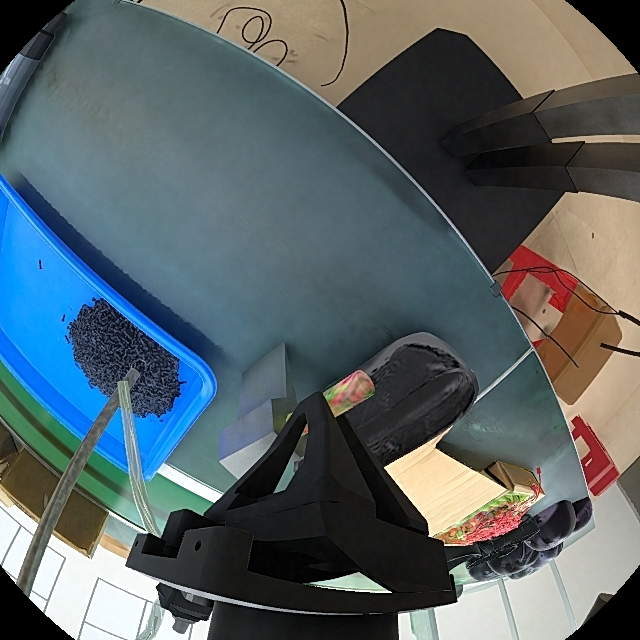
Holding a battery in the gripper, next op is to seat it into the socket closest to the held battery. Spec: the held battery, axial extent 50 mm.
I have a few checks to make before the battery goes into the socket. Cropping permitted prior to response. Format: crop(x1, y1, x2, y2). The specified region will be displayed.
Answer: crop(260, 340, 380, 460)
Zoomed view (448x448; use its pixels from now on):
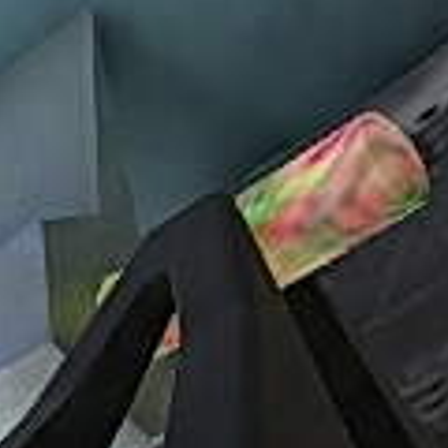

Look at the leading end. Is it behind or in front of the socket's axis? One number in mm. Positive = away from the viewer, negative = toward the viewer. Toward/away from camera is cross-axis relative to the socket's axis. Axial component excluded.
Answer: -4.4

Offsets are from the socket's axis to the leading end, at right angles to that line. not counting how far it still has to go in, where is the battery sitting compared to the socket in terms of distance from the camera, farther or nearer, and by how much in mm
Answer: nearer, 4.4 mm

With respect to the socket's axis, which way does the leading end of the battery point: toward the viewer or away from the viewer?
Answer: Away

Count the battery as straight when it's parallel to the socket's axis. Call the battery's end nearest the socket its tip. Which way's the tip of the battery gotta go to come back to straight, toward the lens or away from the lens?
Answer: Toward

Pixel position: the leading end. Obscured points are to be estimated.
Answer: (127, 321)

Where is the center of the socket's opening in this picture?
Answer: (133, 318)

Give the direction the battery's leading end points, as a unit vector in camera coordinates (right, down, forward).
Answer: [-0.73, 0.59, 0.35]

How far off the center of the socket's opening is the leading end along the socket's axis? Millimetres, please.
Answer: 1.6 mm

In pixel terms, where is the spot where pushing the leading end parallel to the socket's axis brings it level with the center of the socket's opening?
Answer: (119, 325)
